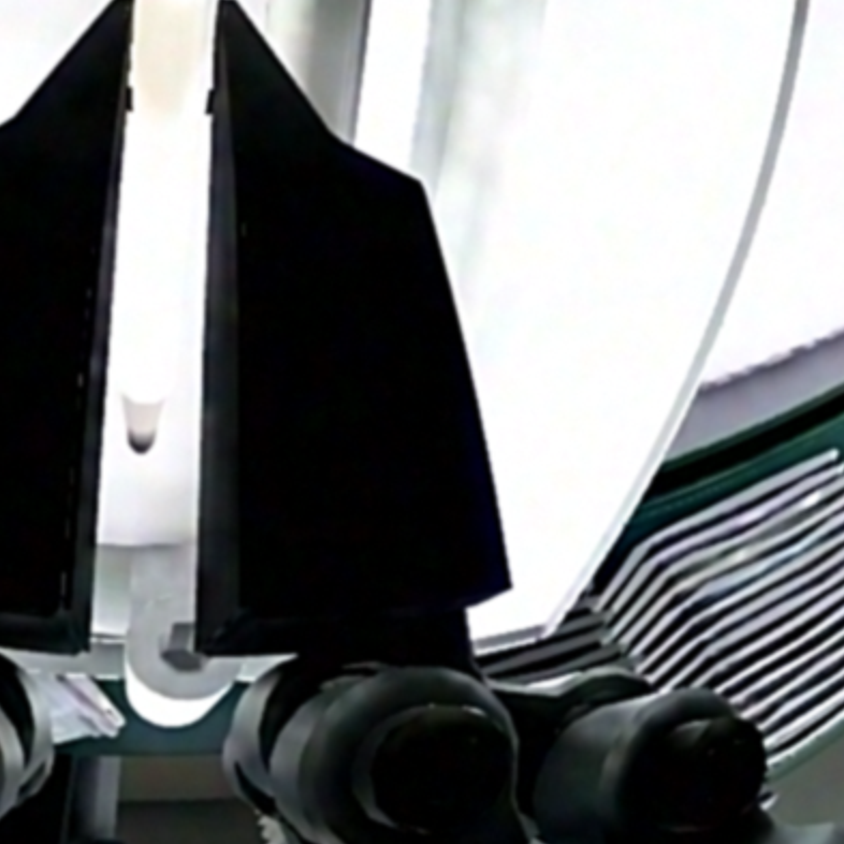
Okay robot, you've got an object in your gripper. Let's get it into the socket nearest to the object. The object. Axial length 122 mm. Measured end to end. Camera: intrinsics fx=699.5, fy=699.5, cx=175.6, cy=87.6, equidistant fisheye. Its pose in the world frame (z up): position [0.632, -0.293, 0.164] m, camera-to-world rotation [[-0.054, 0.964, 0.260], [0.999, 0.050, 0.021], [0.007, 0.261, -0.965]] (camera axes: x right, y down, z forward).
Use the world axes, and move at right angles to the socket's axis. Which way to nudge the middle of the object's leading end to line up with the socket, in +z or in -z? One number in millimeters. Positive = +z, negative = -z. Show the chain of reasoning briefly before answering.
Move right ≈ 11.1 mm, along [0.03, 1.00, 0.09]
Move away from the camera ≈ -24.8 mm, along [-0.30, 0.10, -0.95]
z: 11.1 × 0.09 + -24.8 × -0.95 = 24.6 mm
So: 24.6
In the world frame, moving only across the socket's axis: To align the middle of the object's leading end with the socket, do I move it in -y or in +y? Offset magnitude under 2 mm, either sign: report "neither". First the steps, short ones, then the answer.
Move right ≈ 11.1 mm, along [0.03, 1.00, 0.09]
Move away from the camera ≈ -24.8 mm, along [-0.30, 0.10, -0.95]
y: 11.1 × 1.0 + -24.8 × 0.1 = 8.6 mm
So: +y
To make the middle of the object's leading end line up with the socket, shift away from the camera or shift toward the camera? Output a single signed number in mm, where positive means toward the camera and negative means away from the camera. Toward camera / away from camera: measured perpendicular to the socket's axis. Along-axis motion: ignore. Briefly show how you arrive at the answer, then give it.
Leading end at [140, 448], socket at [186, 646]
Gap along the axis ≈ 25.1 mm
Pushed straight in, it lands at [138, 509]
Its miss has a component of 130.6 px away from the camera
Scale that way ≈ 5.27 px/mm
Offset = 130.6 / 5.27 = 24.8 mm
So: 24.8
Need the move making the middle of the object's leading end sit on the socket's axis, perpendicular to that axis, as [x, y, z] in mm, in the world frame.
[7.9, 8.5, 24.5]
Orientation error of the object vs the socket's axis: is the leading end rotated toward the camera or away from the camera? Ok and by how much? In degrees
toward, 15°
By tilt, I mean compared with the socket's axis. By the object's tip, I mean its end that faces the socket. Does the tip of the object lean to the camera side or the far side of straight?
It leans to the camera side, by 15°.
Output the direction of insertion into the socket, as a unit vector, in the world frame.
[0.95, 0.00, -0.31]
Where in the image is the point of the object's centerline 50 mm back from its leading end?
[160, 142]
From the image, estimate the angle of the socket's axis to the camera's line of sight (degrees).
12°
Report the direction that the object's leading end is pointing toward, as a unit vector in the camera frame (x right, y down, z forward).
[-0.07, 0.95, 0.32]
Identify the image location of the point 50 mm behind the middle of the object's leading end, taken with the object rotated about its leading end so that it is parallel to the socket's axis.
[149, 206]
